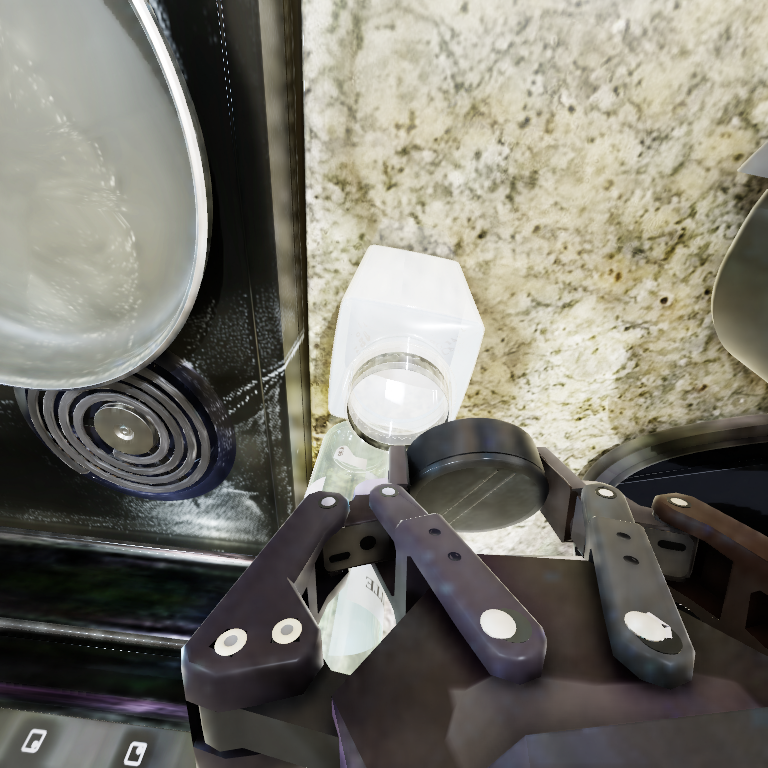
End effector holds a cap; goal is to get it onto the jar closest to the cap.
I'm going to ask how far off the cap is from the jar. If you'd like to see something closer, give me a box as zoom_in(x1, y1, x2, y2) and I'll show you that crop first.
zoom_in(270, 240, 690, 660)
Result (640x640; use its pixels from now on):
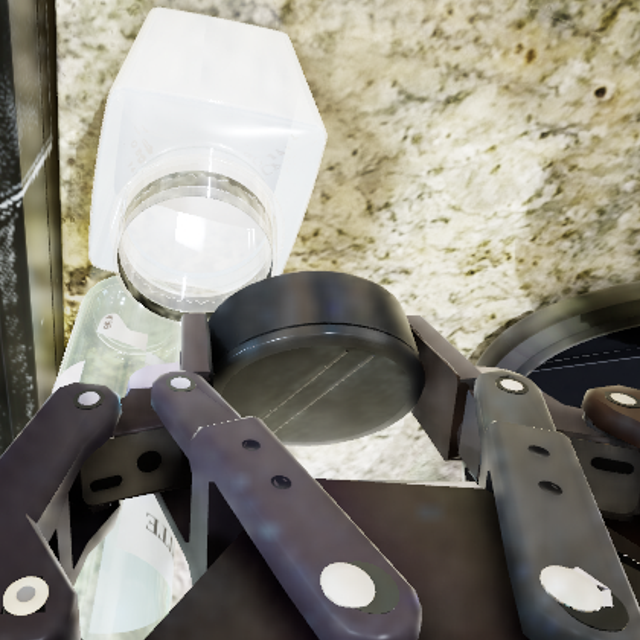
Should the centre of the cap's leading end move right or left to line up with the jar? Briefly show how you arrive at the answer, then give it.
Leading end at [302, 335], jar at [194, 264]
Gap along the axis ≈ 16.6 mm
Pushed straight on, it lands at [296, 297]
Its miss has a component of 100.0 px right
Scale that way ≈ 3.38 px/mm
Offset = 100.0 / 3.38 = 29.6 mm
Answer: left
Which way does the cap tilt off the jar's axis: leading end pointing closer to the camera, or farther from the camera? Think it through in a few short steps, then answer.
Leading end at [302, 335]
10 mm back along its center line: [308, 366]
If it were straight, that would be at [307, 361]
The difference has a component of 5.8 px farther from the camera
At about 2.76 px/mm, that's 5.8 / 2.76 = 2.1 mm
Its back end leans asin(2.1 / 10) = 12° that way, so its leading end points closer to the camera
Answer: closer
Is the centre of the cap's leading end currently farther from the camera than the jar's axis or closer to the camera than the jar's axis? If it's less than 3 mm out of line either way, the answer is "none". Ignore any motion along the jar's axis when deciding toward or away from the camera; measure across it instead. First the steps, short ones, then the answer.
Leading end at [302, 335], jar at [194, 264]
Gap along the axis ≈ 16.6 mm
Pushed straight on, it lands at [296, 297]
Its miss has a component of 37.3 px farther from the camera
Scale that way ≈ 2.69 px/mm
Offset = 37.3 / 2.69 = 13.9 mm
Answer: farther
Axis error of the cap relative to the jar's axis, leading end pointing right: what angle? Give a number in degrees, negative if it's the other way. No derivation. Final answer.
-1
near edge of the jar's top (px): [186, 191]
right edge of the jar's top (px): [278, 260]
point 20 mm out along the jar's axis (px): [191, 308]
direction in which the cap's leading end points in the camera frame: [0.02, -0.69, 0.73]
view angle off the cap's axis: 55°
